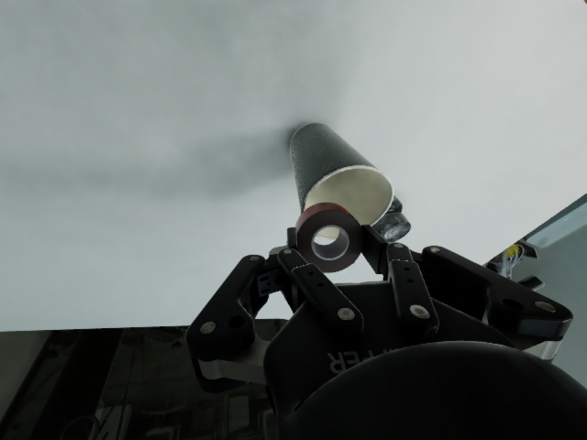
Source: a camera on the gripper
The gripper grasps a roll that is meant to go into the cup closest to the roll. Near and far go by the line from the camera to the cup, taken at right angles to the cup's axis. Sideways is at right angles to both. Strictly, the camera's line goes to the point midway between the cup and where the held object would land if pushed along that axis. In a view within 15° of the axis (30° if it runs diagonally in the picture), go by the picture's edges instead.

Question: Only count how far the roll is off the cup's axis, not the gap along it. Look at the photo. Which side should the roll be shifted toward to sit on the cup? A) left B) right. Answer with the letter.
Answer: B
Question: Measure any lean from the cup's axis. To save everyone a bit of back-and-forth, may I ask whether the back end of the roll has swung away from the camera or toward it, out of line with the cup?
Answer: Toward
